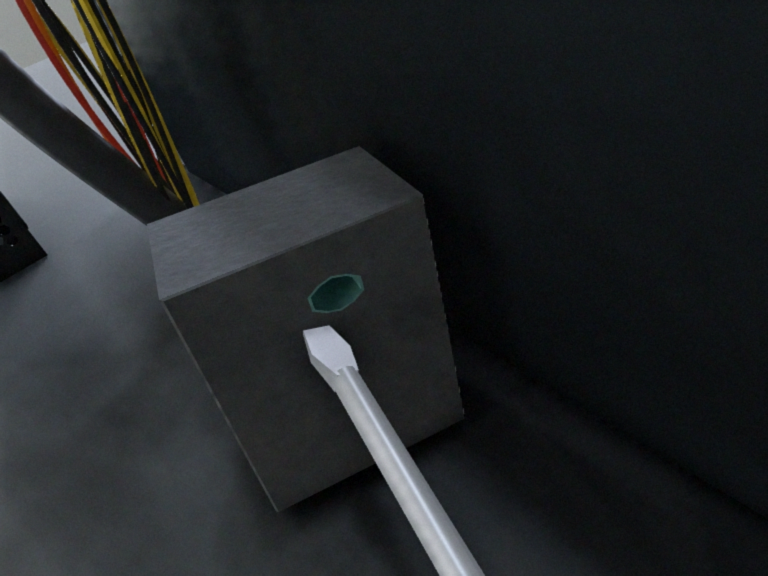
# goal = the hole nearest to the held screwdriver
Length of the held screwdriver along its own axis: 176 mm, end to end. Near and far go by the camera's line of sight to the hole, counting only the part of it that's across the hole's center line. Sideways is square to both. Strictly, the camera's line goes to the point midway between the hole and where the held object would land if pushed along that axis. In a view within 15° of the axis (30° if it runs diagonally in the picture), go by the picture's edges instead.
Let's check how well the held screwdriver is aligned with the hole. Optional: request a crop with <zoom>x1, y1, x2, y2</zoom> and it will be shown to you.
<zoom>140, 200, 390, 450</zoom>
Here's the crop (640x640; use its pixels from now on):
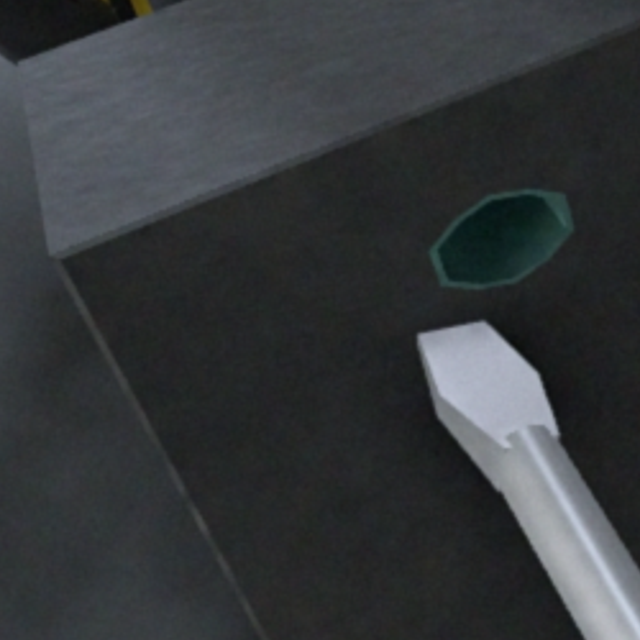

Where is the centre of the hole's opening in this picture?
(503, 239)

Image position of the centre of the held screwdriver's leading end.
(450, 331)

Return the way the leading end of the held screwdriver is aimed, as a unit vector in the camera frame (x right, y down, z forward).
[-0.45, -0.58, 0.68]

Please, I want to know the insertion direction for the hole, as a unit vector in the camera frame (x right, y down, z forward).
[-0.39, -0.47, 0.79]

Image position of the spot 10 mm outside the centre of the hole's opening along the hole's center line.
(551, 310)

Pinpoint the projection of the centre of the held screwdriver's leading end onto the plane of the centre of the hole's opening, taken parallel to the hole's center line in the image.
(448, 327)

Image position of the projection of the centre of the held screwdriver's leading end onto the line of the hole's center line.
(505, 243)

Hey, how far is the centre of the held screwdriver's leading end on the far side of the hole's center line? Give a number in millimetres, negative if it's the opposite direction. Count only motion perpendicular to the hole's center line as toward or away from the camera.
4.2

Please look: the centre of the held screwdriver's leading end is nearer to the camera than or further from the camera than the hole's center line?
Further

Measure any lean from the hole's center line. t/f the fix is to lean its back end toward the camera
true

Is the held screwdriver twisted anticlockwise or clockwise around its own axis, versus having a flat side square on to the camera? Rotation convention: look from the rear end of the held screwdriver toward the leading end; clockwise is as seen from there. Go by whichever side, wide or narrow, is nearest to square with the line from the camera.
Clockwise
